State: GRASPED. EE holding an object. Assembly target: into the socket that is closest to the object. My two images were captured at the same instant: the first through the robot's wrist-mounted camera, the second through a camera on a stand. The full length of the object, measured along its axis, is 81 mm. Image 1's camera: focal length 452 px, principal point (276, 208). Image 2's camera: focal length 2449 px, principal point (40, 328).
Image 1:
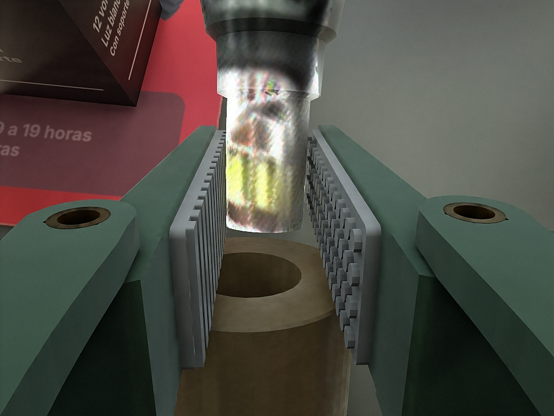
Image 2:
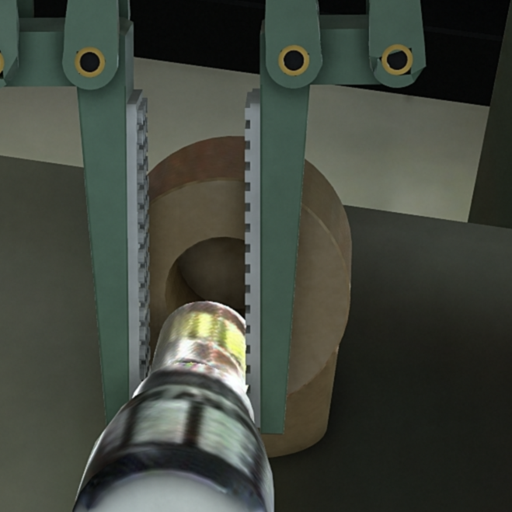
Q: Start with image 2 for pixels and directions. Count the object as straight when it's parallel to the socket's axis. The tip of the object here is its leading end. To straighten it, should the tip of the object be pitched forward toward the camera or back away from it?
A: The tip should be pitched back away from the camera.
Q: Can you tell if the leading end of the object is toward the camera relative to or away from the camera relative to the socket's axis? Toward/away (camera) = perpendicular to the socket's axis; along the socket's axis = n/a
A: away
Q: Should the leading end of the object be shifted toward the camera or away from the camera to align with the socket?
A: toward
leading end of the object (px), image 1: (263, 225)
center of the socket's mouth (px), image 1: (247, 272)
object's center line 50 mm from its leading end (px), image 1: (270, 21)
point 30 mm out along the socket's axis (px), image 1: (248, 150)
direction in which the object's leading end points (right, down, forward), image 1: [-0.04, 0.99, 0.13]
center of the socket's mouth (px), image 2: (226, 296)
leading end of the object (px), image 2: (206, 344)
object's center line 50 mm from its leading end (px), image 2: (183, 461)
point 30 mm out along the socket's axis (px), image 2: (217, 342)
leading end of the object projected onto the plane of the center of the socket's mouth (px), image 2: (209, 329)
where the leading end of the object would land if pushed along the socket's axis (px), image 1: (262, 260)
